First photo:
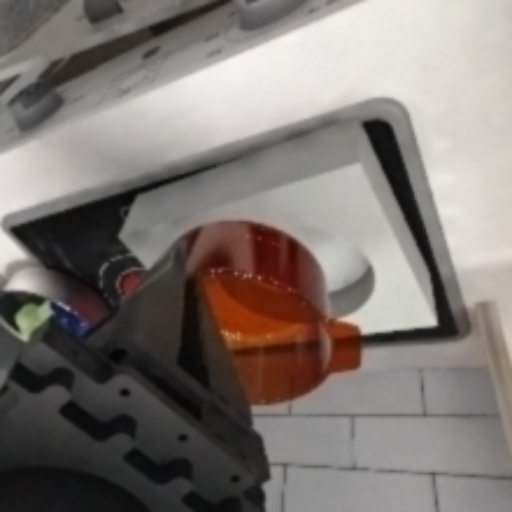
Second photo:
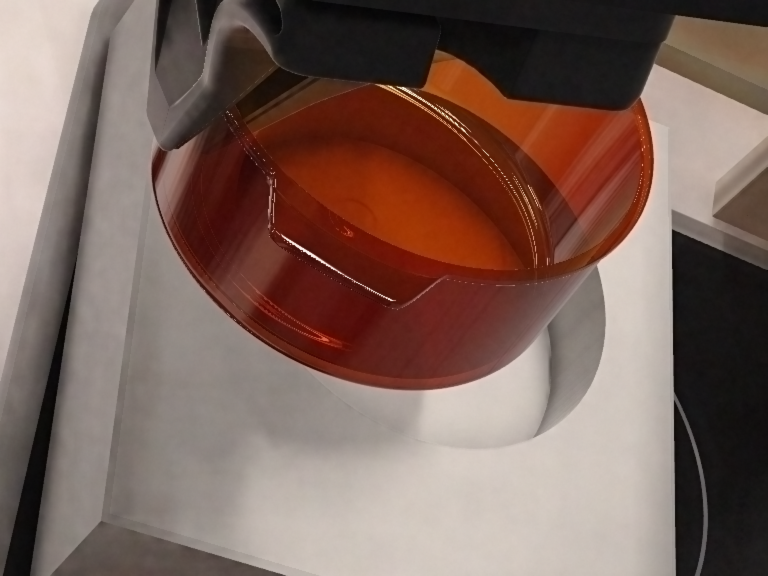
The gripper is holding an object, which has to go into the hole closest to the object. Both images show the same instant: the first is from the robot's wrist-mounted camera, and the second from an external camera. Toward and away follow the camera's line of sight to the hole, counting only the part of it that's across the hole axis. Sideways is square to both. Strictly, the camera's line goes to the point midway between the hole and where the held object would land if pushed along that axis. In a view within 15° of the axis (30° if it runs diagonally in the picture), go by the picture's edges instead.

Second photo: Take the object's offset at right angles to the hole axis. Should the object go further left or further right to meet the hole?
right
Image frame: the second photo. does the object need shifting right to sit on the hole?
yes
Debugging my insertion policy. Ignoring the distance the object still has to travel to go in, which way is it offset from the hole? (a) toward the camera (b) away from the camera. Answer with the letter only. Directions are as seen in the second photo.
a
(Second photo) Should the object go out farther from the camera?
Yes
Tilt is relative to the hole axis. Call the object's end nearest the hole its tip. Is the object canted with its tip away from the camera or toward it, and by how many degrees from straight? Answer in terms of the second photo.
Tip toward the camera, 2°
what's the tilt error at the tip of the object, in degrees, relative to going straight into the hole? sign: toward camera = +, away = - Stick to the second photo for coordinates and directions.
+2°
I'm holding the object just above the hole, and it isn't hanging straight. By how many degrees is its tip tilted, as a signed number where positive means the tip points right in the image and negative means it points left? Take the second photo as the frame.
8°
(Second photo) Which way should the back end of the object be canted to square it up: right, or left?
It should be canted right.
